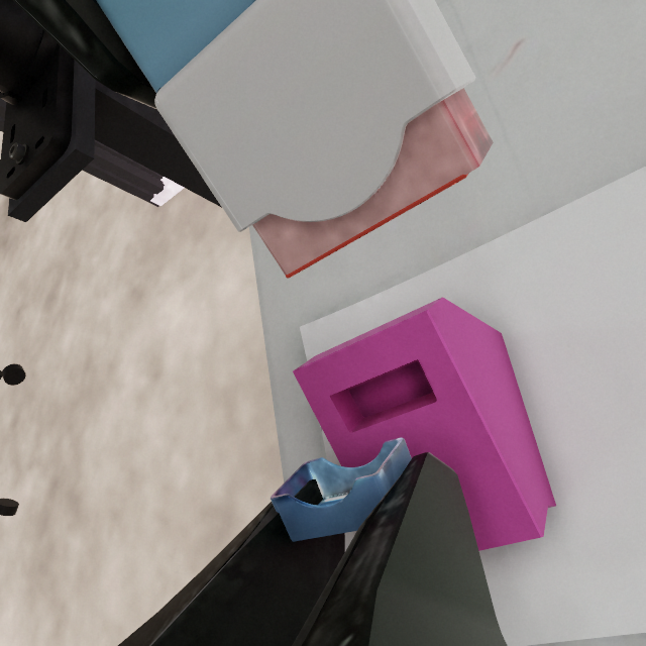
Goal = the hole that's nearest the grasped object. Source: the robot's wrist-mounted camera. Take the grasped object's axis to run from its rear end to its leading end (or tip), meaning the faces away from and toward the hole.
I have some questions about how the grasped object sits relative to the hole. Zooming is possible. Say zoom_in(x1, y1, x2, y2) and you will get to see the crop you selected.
zoom_in(230, 310, 520, 600)
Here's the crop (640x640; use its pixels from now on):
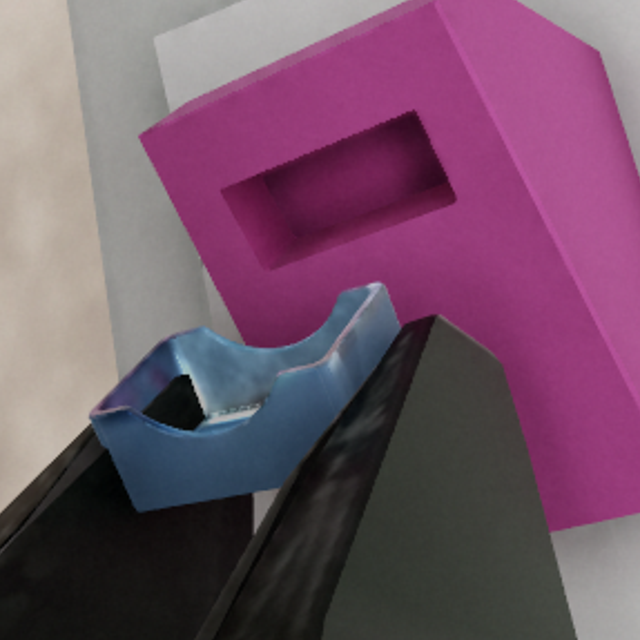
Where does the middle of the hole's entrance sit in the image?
(335,195)
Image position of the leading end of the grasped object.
(291,354)
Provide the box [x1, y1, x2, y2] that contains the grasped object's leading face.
[165, 278, 429, 423]
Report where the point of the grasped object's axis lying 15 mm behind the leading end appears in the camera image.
(223,442)
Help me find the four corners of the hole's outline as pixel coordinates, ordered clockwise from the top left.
(219,189), (415,109), (461,200), (262,273)
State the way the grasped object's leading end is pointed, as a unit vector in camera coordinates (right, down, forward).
[0.42, -0.24, 0.88]
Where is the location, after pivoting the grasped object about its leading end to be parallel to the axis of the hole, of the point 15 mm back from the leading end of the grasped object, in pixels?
(223,443)
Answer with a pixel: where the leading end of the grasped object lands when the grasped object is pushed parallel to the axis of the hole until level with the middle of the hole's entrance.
(364,258)
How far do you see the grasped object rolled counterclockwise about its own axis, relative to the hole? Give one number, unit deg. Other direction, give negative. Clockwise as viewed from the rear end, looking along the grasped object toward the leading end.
-4
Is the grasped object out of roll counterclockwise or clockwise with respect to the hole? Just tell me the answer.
clockwise
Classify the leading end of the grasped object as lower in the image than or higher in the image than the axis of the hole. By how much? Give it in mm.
lower, 7 mm
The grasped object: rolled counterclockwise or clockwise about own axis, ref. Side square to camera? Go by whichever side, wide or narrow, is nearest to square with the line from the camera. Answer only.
clockwise
